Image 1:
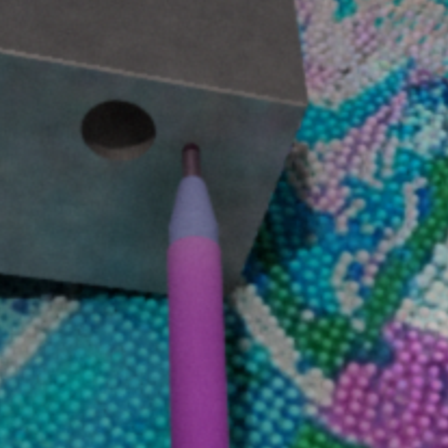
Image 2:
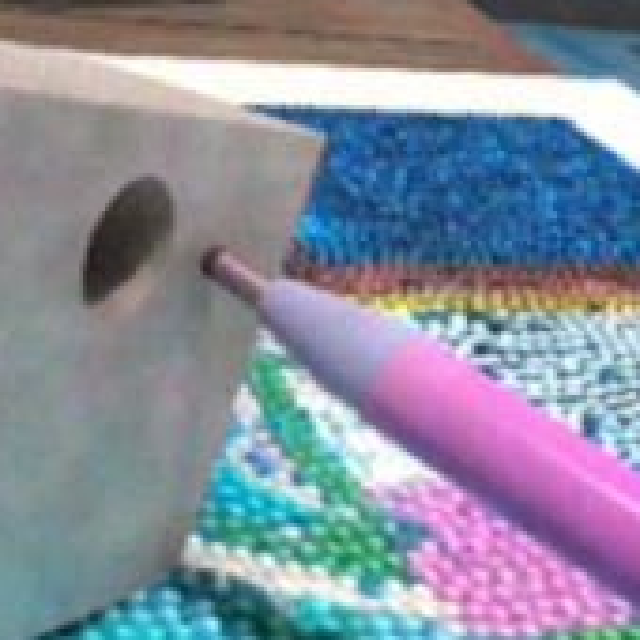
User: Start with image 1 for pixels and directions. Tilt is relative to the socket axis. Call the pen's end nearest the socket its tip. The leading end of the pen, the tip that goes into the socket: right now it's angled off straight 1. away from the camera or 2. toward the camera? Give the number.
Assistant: 2

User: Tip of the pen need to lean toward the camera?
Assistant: No

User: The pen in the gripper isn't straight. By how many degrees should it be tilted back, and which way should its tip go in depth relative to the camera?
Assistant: 11°, tip away from the camera

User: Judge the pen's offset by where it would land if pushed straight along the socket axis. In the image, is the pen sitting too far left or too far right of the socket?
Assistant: Right

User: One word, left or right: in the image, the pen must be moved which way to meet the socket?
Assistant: left

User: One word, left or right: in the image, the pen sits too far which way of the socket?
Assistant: right

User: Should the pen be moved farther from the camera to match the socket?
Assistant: No
